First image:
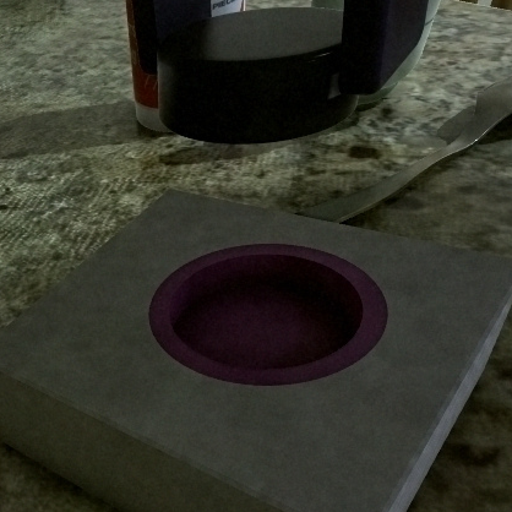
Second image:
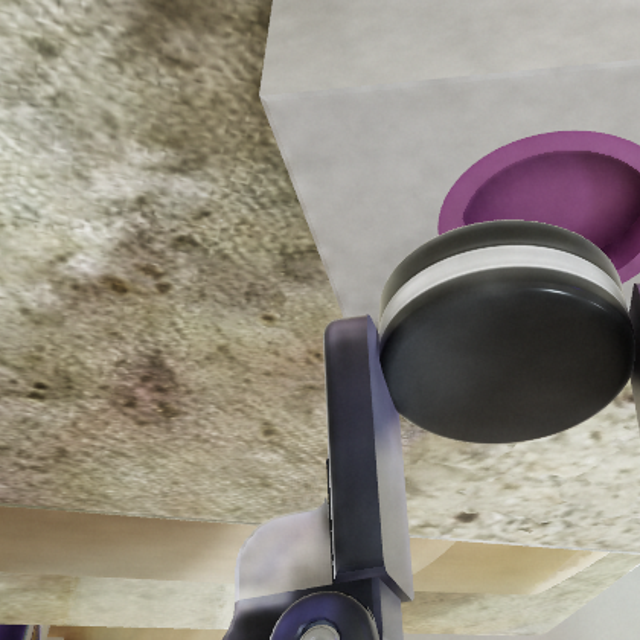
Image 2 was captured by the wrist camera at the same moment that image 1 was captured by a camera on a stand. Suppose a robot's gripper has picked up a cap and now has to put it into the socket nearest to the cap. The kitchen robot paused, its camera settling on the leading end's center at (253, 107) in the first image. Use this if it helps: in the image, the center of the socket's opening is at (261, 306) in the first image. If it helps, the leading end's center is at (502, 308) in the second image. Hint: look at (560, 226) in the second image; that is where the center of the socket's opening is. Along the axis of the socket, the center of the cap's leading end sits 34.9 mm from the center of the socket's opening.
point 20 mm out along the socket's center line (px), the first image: (266, 228)
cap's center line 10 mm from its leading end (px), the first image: (257, 56)
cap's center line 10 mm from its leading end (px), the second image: (508, 355)
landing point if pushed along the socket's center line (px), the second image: (486, 165)
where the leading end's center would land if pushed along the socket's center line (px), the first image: (247, 249)

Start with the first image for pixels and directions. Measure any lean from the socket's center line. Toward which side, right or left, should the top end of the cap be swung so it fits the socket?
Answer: left

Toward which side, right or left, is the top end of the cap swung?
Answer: right

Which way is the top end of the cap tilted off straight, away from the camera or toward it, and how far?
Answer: Away from the camera, 3 degrees

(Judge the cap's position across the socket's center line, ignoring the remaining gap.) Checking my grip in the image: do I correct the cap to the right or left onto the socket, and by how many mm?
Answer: Right, 4 mm

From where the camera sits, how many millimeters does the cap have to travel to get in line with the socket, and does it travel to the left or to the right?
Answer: 4 mm, to the right

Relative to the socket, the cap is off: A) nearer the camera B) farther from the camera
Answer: B

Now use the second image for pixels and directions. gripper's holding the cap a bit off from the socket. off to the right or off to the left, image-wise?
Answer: to the left

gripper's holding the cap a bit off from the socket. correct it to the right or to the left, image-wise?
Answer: to the right
